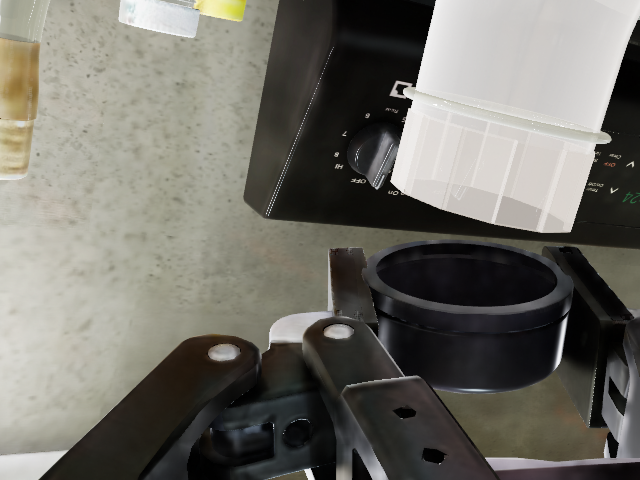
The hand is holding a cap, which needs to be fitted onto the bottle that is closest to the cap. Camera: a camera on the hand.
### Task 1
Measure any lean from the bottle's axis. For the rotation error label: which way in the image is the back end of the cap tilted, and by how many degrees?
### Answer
Right, 11°
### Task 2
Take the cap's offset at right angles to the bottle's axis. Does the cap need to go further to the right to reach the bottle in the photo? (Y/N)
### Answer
N
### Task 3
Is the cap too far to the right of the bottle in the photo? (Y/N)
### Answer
Y
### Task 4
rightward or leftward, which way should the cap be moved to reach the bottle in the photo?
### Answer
leftward
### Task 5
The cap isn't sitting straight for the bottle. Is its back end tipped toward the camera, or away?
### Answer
Away
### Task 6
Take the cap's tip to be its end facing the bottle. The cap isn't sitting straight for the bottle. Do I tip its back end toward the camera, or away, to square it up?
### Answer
Toward
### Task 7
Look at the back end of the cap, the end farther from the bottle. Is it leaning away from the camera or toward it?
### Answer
Away
